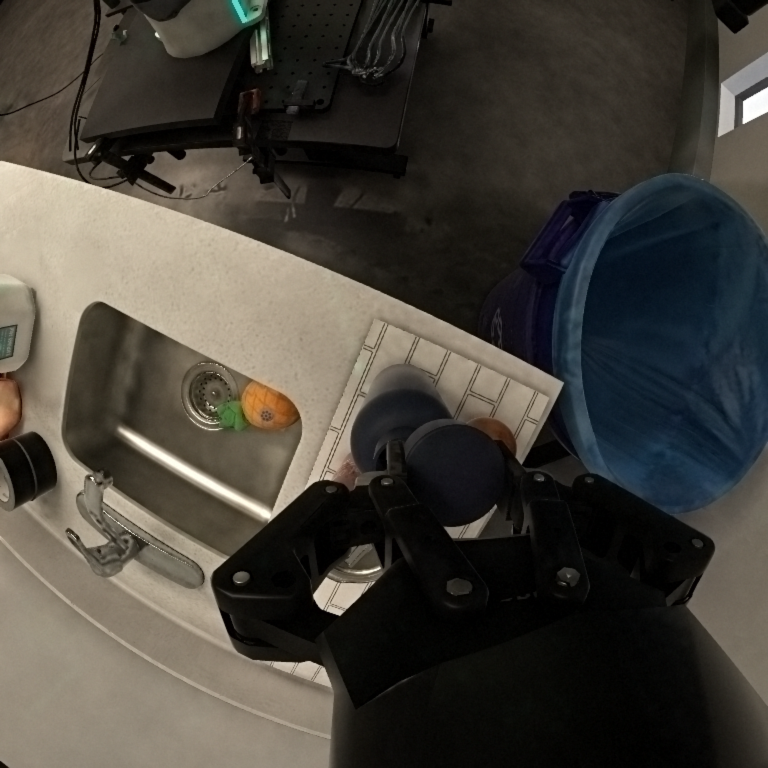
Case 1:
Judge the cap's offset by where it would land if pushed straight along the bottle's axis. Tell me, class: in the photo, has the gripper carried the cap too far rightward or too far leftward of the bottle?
It has carried it too far rightward.
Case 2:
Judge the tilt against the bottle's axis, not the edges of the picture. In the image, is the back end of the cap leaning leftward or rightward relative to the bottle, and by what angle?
Rightward, 4°
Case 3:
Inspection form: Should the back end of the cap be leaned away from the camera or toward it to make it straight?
The back end should be leaned 9° away from the camera.
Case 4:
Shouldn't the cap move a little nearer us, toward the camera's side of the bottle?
No
